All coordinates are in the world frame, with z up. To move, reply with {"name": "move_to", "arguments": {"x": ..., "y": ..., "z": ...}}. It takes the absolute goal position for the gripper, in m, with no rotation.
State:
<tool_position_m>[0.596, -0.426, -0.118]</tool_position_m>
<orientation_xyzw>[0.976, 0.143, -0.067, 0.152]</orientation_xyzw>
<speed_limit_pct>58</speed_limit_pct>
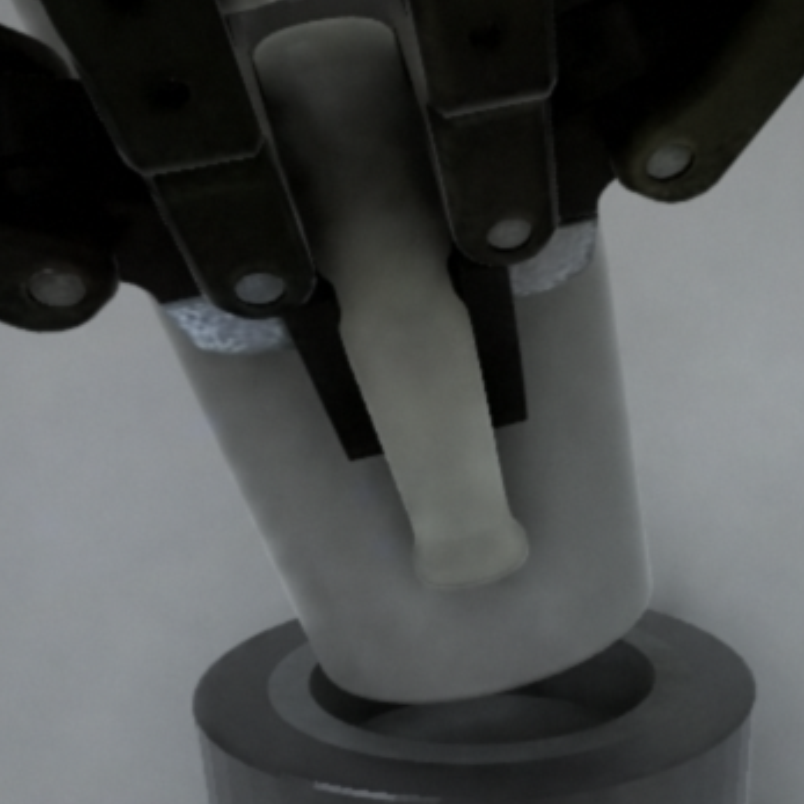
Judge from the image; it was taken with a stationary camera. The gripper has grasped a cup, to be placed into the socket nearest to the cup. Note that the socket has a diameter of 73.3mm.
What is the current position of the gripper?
[0.596, -0.426, -0.118]
